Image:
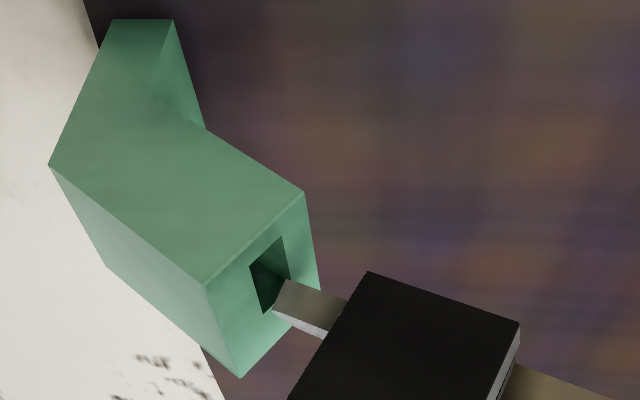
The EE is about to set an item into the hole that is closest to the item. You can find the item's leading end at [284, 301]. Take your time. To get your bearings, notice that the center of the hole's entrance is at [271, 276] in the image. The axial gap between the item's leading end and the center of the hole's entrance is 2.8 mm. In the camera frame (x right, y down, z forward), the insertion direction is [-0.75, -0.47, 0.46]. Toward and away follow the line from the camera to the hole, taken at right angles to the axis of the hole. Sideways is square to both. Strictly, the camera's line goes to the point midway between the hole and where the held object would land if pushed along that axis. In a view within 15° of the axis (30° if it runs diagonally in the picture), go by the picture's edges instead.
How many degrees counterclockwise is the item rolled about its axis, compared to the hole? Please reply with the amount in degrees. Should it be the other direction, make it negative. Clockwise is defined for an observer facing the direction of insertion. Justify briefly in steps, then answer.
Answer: Across its leading end, its midline runs from [278, 316] to [291, 286]
Matched to the hole, that would run from [276, 314] to [293, 289]
So it's rolled about 19° counterclockwise
So: 19
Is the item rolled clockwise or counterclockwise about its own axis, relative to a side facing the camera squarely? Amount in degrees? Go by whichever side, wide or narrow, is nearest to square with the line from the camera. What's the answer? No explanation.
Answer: clockwise, 8°
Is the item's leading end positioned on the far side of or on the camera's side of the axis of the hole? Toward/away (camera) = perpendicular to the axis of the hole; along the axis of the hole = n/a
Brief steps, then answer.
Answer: Leading end at [284, 301], hole at [271, 276]
Gap along the axis ≈ 2.8 mm
Pushed straight in, it lands at [275, 294]
Its miss has a component of 13.3 px away from the camera
Scale that way ≈ 2.18 px/mm
Offset = 13.3 / 2.18 = 6.1 mm
So: far side
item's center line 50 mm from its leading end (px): [517, 392]
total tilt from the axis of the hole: 13°
